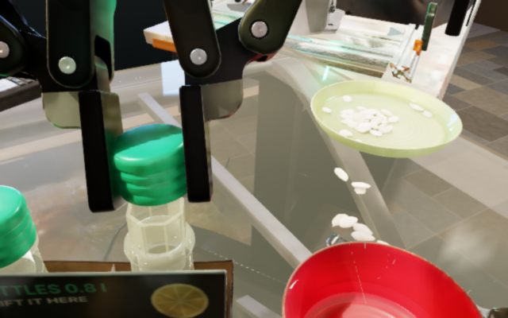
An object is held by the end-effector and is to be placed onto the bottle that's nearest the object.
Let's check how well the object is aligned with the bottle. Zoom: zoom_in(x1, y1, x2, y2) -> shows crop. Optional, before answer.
zoom_in(100, 120, 240, 260)
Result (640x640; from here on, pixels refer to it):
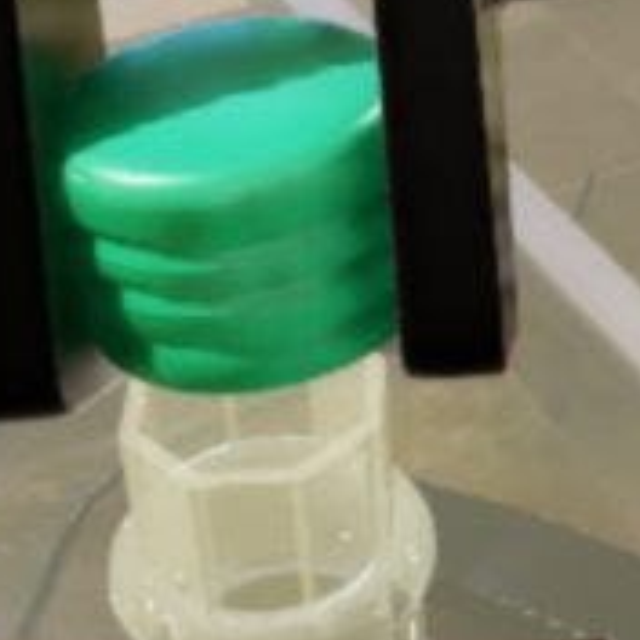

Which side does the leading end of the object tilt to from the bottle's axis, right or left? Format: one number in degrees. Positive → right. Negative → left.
5

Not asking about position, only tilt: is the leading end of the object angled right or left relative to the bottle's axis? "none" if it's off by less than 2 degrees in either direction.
Right

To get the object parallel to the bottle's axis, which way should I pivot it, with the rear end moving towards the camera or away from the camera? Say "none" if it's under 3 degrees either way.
Towards

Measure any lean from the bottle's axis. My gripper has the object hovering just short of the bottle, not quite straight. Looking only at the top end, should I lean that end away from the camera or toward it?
Toward the camera.

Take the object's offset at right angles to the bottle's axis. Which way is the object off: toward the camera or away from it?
Away from the camera, 3.3 mm.

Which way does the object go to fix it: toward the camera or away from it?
Toward the camera, 3.3 mm.
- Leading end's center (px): [267, 295]
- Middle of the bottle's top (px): [255, 396]
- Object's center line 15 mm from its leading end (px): [229, 120]
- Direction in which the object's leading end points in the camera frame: [0.06, 0.85, 0.52]
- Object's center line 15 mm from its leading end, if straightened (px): [248, 125]
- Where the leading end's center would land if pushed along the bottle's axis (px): [275, 365]
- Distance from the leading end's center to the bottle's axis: 3.8 mm
